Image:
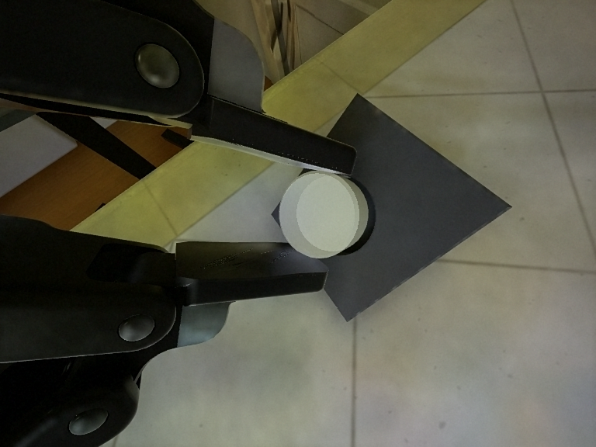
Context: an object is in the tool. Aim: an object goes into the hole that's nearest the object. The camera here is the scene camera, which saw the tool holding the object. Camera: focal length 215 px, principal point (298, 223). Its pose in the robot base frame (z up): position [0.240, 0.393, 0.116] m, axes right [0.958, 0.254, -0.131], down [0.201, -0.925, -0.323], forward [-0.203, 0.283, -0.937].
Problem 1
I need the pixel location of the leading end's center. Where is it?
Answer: (329, 213)
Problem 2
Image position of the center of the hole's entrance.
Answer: (335, 215)
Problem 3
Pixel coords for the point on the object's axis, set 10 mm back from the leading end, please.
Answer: (317, 214)
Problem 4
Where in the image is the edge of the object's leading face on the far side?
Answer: (296, 214)
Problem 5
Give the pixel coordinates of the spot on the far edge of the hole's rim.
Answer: (303, 216)
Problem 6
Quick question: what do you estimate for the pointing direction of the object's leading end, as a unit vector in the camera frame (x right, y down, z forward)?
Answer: [0.49, -0.07, 0.87]
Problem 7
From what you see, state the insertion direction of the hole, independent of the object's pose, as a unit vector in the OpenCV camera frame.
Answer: [0.62, -0.04, 0.78]
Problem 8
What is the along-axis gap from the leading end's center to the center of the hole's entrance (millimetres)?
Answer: 5.0 mm
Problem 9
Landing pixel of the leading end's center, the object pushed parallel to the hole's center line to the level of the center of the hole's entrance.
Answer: (336, 213)
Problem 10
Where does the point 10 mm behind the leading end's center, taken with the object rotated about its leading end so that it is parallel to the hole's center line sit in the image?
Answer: (313, 213)
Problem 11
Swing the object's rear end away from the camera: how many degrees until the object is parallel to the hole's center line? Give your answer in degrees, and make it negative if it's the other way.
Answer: 9
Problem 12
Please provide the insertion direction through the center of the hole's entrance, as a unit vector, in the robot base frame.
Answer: [0.43, 0.42, -0.80]
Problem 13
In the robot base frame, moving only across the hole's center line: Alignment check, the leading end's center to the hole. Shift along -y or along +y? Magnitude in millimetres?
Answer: -y, 0.7 mm
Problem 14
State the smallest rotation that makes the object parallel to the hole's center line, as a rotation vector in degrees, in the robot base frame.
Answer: [0, -8, -4]
